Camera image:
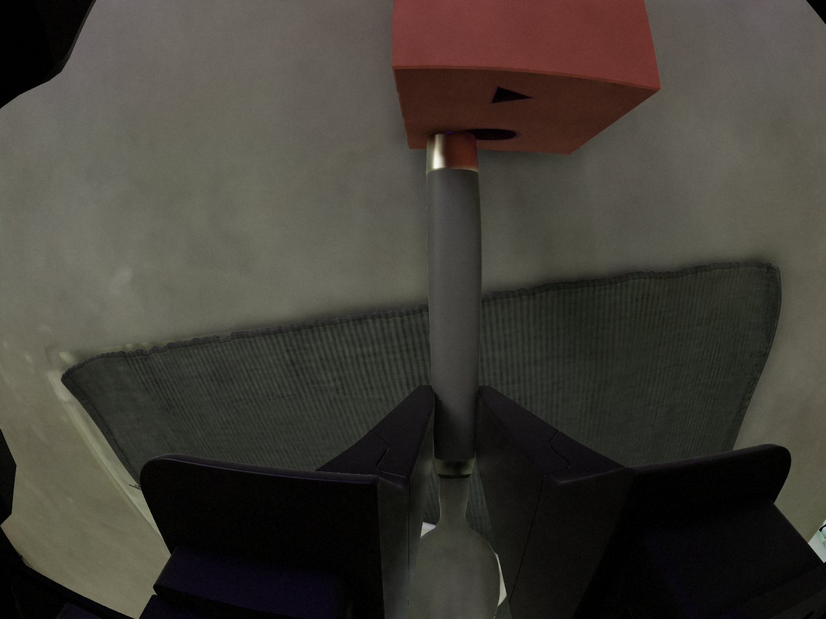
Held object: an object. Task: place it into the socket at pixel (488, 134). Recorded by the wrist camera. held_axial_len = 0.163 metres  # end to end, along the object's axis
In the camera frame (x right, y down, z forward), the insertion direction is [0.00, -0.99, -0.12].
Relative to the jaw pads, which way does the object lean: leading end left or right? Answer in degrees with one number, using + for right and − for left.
-1
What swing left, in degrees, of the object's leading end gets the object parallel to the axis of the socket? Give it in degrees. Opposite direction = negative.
-1
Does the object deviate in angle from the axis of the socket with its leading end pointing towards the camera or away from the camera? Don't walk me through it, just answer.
away
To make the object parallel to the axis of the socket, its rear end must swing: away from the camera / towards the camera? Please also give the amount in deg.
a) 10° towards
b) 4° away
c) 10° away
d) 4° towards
c
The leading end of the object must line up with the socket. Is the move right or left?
right
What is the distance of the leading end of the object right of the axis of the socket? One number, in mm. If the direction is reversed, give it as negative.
-11.0
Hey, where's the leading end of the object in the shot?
(451, 136)
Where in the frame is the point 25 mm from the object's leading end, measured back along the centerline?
(453, 217)
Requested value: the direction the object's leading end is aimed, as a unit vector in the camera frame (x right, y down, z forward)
[0.00, -1.00, 0.06]
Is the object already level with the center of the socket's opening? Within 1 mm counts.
yes
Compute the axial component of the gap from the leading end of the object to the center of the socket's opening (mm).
0.7
